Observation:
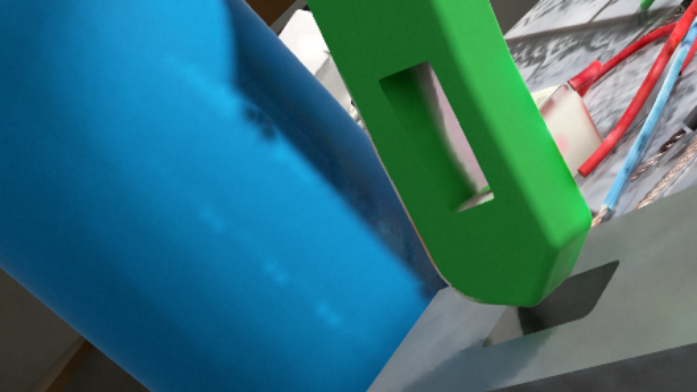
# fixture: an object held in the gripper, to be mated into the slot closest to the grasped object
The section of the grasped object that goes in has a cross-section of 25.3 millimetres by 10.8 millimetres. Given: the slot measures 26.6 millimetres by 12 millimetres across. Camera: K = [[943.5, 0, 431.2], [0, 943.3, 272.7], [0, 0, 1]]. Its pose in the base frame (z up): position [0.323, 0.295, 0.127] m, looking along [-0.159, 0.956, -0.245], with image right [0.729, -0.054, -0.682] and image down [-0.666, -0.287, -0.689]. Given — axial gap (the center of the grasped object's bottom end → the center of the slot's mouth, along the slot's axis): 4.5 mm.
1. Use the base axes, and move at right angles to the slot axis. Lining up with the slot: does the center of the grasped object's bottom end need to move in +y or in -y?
+y
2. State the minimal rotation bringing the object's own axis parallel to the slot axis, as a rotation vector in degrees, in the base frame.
[2, -18, 0]
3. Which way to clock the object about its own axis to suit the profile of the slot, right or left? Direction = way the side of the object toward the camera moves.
left
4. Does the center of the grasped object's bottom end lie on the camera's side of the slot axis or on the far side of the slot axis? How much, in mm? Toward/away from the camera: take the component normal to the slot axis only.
camera's side, 4 mm
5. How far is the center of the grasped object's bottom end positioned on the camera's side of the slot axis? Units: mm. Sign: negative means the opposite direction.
4
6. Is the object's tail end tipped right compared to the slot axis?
yes
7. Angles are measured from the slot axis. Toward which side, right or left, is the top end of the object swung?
right
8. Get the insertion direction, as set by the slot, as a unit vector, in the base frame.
[0.00, 0.00, -1.00]
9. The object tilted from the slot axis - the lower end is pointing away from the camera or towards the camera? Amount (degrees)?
towards, 1 deg
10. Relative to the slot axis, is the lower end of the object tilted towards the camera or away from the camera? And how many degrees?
towards, 1 deg
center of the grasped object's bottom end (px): (531, 294)
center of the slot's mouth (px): (547, 305)
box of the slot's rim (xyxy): [479, 257, 623, 349]
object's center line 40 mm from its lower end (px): (415, 42)
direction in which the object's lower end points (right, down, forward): [0.42, 0.87, 0.24]
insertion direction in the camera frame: [0.68, 0.69, 0.25]
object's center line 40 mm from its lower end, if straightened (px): (340, 96)
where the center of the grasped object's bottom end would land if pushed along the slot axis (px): (551, 315)
